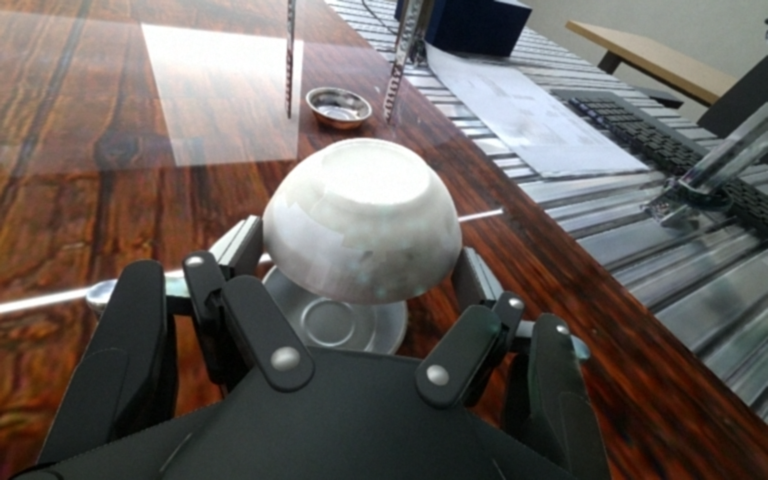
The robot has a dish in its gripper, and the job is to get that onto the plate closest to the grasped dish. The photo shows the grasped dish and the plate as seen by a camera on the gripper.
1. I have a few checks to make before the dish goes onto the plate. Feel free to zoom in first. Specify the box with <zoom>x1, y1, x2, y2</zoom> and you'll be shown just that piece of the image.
<zoom>140, 40, 520, 420</zoom>
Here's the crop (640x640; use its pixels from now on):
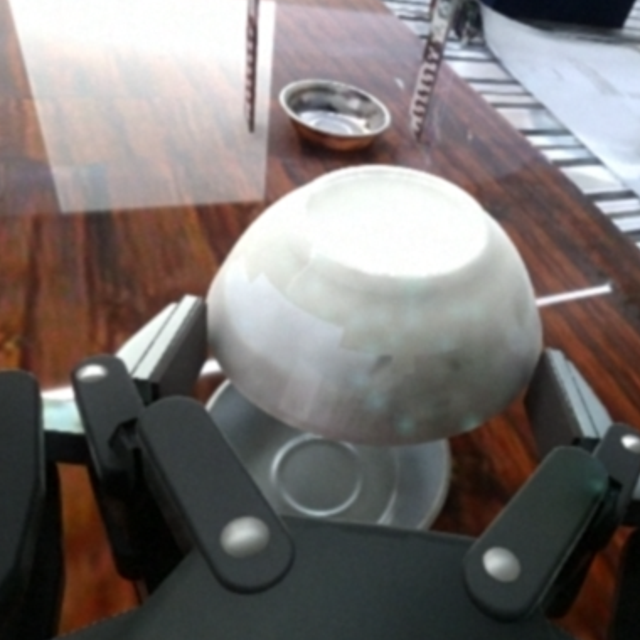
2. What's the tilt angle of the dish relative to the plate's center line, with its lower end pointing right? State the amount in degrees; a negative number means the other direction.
5
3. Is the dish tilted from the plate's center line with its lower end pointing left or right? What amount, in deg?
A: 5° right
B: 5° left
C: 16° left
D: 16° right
A
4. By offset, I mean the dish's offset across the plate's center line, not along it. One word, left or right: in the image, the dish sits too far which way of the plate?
right
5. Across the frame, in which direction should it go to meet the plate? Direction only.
left
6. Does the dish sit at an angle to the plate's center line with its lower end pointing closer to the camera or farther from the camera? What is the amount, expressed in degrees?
Closer, 1°
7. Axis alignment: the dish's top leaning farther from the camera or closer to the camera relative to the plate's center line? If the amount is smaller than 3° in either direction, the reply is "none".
none
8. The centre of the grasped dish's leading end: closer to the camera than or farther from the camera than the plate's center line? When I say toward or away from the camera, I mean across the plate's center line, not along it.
Farther
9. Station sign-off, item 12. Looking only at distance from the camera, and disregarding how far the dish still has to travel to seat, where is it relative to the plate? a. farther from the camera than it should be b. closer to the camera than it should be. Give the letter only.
a
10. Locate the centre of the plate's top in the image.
[329, 441]
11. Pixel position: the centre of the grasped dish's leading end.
[381, 306]
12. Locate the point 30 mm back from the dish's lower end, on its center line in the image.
[393, 222]
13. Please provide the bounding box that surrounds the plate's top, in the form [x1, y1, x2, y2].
[194, 345, 452, 573]
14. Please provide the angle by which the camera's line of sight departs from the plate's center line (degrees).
32°
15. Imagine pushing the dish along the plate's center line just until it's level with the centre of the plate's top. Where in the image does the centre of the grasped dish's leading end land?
[363, 366]
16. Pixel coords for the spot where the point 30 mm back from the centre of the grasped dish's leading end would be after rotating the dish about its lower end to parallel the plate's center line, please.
[404, 226]
